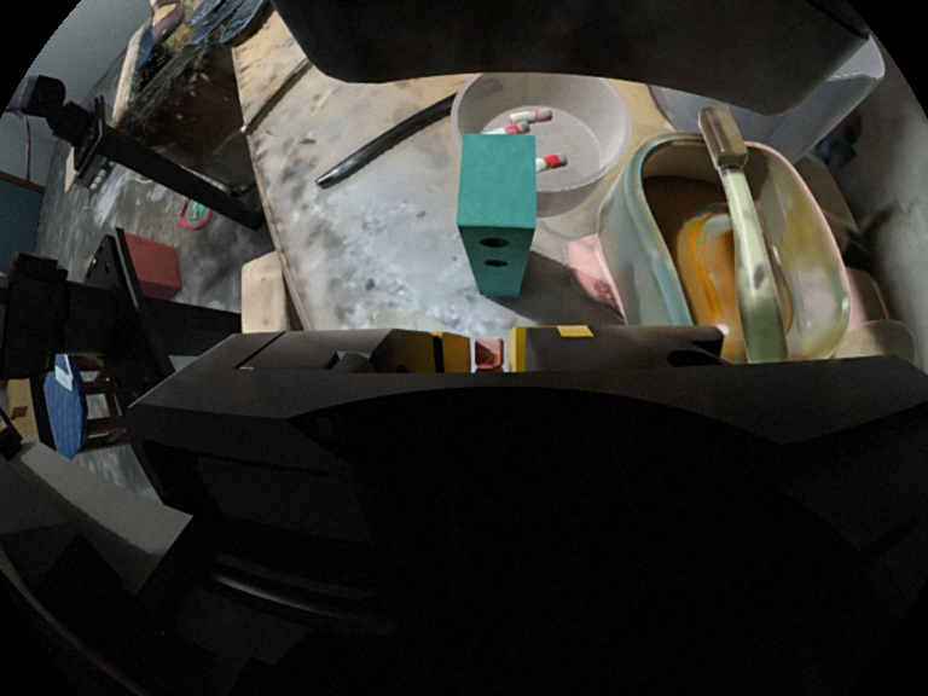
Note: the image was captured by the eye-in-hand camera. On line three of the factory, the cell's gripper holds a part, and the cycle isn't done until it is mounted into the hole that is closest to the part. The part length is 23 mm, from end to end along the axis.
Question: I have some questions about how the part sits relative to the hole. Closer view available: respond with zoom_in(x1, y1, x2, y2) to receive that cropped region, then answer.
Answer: zoom_in(380, 170, 580, 370)
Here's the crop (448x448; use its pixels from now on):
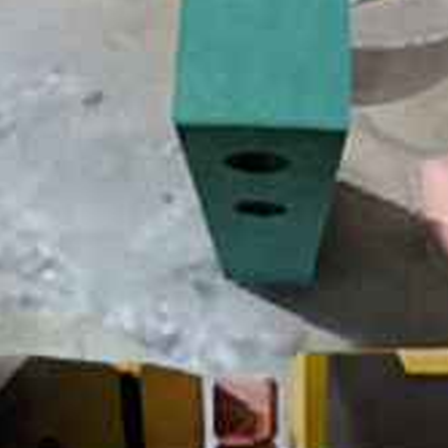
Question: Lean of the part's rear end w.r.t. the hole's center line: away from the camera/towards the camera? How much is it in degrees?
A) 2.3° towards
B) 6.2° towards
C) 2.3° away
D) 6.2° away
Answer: D
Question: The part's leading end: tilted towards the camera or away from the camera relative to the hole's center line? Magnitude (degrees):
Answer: towards, 6.2°
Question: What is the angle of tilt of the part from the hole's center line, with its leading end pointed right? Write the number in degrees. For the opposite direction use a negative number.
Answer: -4.0
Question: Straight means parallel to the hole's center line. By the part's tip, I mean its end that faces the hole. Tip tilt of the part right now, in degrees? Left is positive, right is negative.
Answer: +4.0°
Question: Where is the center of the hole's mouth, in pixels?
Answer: [256, 163]
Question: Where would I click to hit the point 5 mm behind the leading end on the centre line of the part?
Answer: [245, 416]
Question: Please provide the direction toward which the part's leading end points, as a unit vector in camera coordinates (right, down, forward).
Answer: [-0.02, -1.00, -0.08]
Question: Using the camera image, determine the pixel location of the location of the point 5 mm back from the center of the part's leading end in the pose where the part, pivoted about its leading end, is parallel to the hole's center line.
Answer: [242, 416]
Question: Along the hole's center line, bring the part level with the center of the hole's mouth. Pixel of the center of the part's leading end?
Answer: [256, 158]
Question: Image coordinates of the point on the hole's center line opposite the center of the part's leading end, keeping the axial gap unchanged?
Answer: [246, 377]
